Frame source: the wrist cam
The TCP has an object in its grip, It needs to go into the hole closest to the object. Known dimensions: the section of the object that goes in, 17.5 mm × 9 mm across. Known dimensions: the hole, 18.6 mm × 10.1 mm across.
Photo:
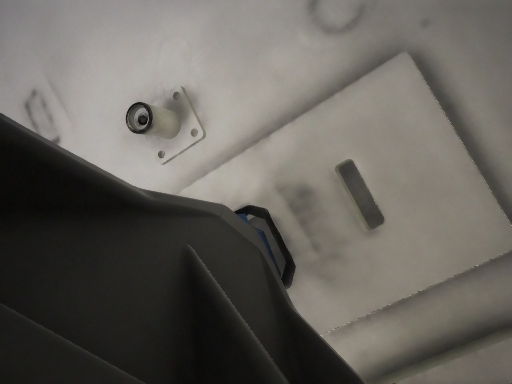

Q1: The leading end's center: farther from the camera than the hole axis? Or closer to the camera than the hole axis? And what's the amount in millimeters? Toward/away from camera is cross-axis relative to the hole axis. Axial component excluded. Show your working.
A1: Leading end at (256, 259), hole at (259, 249)
Gap along the axis ≈ 4.1 mm
Pushed straight in, it lands at (262, 257)
Its miss has a component of 1.3 px closer to the camera
Scale that way ≈ 3.64 px/mm
Offset = 1.3 / 3.64 = 0.4 mm
So: closer, 0.4 mm

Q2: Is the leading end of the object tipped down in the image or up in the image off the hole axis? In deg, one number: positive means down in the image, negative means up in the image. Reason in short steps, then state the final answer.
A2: Leading end at (256, 259)
10 mm back along its center line: (240, 265)
If it were straight, that would be at (239, 264)
The difference has a component of 1.2 px down in the image
At about 4.45 px/mm, that's 1.2 / 4.45 = 0.3 mm
Its tail end leans asin(0.3 / 10) = 2° that way, so its leading end points up in the image
So: -2

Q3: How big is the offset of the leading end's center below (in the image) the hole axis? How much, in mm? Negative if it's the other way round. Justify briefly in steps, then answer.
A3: Leading end at (256, 259), hole at (259, 249)
Gap along the axis ≈ 4.1 mm
Pushed straight in, it lands at (262, 257)
Its miss has a component of 8.8 px down in the image
Scale that way ≈ 3.98 px/mm
Offset = 8.8 / 3.98 = 2.2 mm
So: 2.2

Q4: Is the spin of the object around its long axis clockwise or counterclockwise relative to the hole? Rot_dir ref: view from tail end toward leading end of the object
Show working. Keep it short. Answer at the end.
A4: Across its leading end, its midline runs from (243, 226) to (270, 293)
Matched to the hole, that would run from (240, 227) to (272, 291)
So it's rolled about 5° clockwise
So: clockwise

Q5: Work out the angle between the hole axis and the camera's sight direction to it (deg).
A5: 23 degrees

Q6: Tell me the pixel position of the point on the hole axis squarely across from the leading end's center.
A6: (252, 250)
